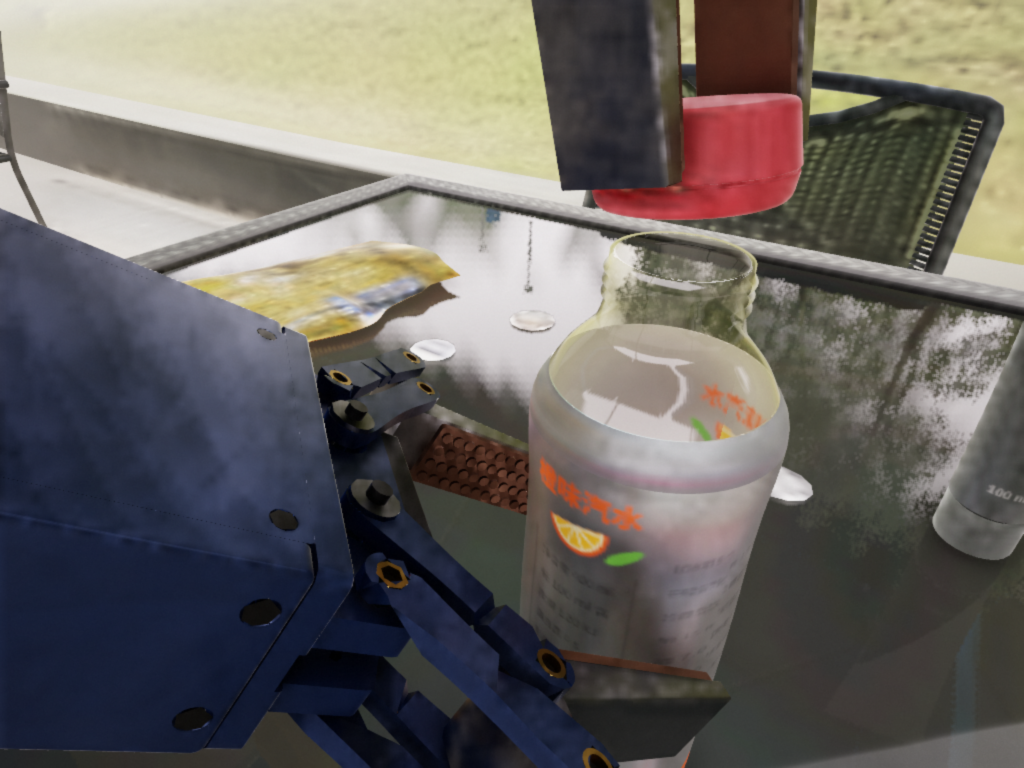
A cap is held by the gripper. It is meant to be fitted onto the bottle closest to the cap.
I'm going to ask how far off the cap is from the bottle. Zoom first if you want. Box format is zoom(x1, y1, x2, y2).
zoom(540, 50, 880, 390)
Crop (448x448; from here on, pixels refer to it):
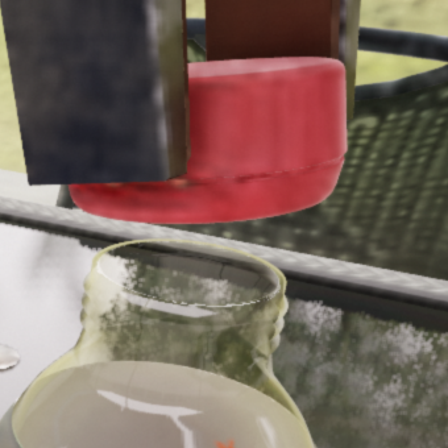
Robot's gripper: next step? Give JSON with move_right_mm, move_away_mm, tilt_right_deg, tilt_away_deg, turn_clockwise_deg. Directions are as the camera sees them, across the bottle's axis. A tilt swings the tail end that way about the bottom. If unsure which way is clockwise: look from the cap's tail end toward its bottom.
{"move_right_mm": 0.3, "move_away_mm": -0.1, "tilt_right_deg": 8, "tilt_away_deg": -4, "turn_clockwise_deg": 0}
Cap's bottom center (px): (197, 198)
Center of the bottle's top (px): (187, 269)
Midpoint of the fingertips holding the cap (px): (202, 144)
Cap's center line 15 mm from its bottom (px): (201, 90)
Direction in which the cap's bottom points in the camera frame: [0.08, 0.90, 0.43]
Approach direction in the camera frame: [-0.03, 0.85, 0.53]
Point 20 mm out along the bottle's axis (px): (210, 136)
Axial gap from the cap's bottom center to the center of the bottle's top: 11 mm
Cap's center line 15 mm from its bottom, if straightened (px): (216, 91)
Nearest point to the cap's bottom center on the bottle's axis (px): (199, 199)
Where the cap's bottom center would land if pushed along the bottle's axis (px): (185, 269)
